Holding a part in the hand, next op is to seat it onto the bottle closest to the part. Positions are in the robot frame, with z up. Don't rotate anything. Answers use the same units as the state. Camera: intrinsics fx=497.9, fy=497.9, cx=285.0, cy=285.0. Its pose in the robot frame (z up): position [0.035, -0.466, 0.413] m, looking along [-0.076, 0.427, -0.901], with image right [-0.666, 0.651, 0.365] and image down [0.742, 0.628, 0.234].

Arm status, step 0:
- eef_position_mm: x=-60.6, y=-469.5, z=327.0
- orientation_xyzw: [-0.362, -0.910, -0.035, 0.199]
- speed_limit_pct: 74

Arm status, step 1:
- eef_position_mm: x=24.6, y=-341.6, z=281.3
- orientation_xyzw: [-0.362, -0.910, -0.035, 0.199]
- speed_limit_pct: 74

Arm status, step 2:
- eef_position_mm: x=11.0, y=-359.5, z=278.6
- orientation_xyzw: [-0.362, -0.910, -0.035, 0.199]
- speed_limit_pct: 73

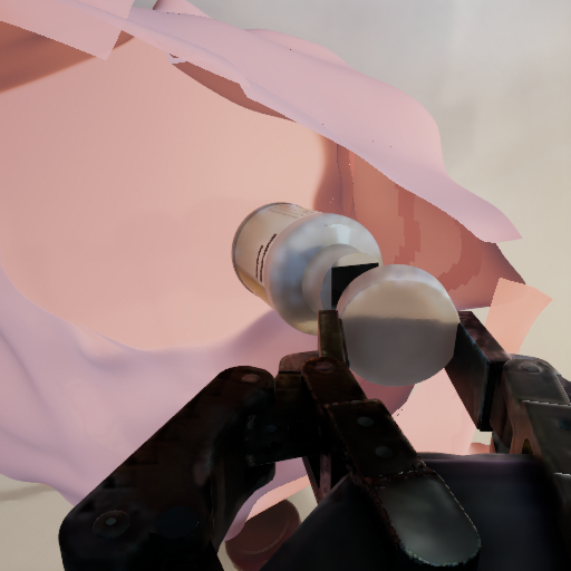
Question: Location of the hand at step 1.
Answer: x=24.6, y=-341.6, z=281.3
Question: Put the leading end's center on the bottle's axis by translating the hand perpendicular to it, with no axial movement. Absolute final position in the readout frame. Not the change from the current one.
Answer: x=7.6, y=-357.7, z=278.6
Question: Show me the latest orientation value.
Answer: [-0.362, -0.910, -0.035, 0.199]
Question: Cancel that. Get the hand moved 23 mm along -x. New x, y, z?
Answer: x=-12.0, y=-359.5, z=278.6
